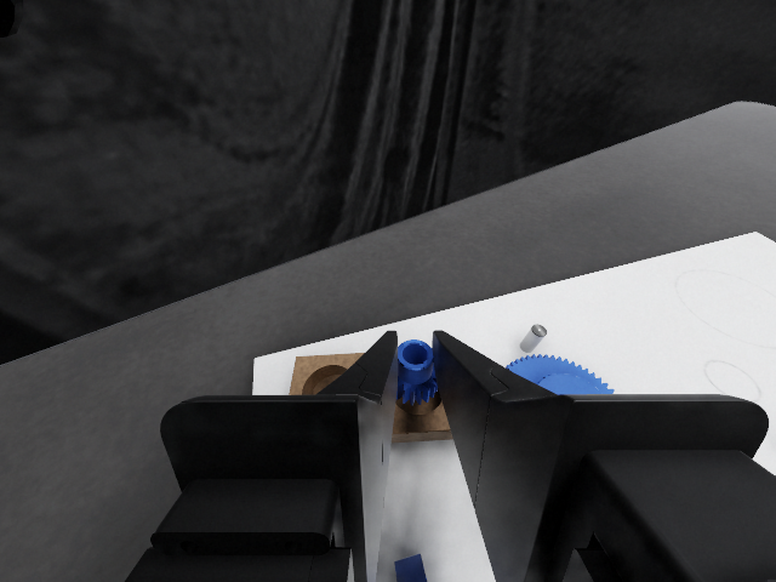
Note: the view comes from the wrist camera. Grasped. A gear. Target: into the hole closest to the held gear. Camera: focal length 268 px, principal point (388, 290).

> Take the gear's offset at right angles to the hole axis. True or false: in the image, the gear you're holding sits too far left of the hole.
True
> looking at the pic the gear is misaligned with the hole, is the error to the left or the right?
to the left
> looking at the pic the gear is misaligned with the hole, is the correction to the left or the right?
to the right
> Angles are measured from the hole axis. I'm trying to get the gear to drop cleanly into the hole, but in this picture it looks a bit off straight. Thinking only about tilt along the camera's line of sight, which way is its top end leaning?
Away from the camera
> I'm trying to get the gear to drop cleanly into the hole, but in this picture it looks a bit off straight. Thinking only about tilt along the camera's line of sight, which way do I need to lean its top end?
Toward the camera
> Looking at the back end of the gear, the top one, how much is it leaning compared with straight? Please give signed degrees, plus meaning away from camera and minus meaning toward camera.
+12°
